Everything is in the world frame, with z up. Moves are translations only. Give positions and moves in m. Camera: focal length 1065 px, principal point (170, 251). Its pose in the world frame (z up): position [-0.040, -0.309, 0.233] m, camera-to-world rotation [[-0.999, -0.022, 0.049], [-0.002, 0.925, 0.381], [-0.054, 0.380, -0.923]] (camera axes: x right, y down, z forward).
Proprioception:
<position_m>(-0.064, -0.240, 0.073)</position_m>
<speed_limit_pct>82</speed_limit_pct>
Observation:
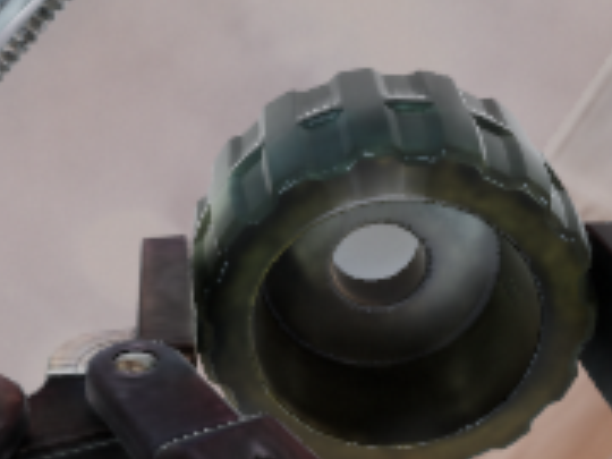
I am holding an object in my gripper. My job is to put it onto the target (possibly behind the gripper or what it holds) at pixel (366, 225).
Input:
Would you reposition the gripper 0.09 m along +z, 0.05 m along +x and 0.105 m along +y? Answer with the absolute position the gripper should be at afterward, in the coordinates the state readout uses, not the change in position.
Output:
(-0.014, -0.135, 0.163)

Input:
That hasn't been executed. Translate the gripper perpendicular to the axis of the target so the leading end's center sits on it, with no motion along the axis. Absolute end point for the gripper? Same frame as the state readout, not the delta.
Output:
(-0.064, -0.240, 0.073)
